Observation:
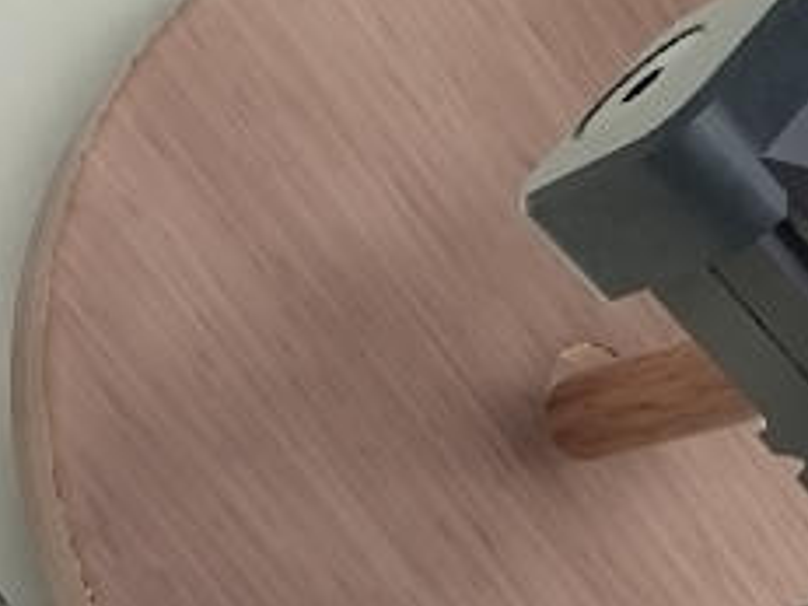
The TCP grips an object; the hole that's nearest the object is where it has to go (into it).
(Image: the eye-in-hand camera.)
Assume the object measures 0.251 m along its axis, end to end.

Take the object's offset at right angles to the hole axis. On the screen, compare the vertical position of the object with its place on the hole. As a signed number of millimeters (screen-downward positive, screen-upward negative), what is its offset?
+3 mm

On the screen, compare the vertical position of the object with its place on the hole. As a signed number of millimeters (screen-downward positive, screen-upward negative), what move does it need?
-3 mm

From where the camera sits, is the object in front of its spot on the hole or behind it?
in front

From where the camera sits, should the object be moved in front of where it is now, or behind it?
behind
